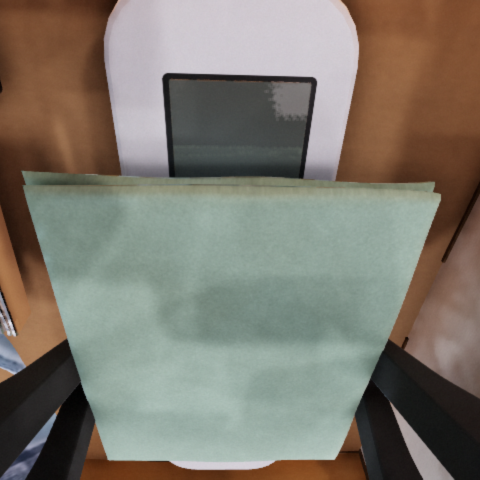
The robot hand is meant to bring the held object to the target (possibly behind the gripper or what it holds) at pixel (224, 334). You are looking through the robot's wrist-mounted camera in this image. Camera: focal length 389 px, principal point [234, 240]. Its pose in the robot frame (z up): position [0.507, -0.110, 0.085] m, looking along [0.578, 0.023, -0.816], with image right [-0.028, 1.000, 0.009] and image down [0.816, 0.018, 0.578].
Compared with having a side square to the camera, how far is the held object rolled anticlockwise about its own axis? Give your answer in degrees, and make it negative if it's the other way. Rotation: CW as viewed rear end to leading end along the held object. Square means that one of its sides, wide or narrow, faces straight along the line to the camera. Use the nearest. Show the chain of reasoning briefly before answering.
Across its leading end, its midline runs from [83, 344] to [367, 347]
Square to the camera, that would run from [84, 346] to [368, 345]
So it's rolled about 1° clockwise
=> -1

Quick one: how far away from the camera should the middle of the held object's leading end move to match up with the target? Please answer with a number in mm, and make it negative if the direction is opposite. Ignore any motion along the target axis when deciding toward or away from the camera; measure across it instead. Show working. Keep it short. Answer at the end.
Leading end at [227, 345], target at [224, 334]
Gap along the axis ≈ 1.4 mm
Pushed straight on, it lands at [227, 341]
Its miss has a component of 7.3 px further from the camera
Scale that way ≈ 2.63 px/mm
Offset = 7.3 / 2.63 = 2.8 mm
=> -2.8

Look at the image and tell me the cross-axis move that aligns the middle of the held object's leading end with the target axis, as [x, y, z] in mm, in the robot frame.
[-2.8, -0.6, 0.0]

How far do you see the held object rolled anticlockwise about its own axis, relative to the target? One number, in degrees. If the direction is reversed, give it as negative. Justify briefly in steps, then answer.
Across its leading end, its midline runs from [83, 344] to [367, 347]
Matched to the target, that would run from [83, 344] to [367, 347]
So it's rolled about 0°
=> 0

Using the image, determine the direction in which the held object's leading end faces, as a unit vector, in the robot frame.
[-0.02, 0.00, -1.00]

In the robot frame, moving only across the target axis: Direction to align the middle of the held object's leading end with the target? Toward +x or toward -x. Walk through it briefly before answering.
Move to the right ≈ -0.6 mm, along [-0.01, 1.00, 0.00]
Move further from the camera ≈ -2.8 mm, along [1.00, 0.01, 0.00]
x: -0.6 × -0.01 + -2.8 × 1.0 = -2.8 mm
=> -x

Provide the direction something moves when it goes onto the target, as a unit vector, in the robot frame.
[0.00, 0.00, -1.00]

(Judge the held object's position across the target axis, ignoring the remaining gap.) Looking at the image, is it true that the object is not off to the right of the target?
No

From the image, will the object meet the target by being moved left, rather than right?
Yes

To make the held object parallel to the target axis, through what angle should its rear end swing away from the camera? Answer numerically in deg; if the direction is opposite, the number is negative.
-1

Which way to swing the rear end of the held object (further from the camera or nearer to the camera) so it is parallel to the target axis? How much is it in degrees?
Nearer, 1°

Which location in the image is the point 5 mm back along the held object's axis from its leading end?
[227, 362]

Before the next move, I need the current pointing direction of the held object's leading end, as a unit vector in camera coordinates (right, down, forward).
[-0.01, -0.60, 0.80]

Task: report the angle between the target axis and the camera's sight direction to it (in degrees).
49°
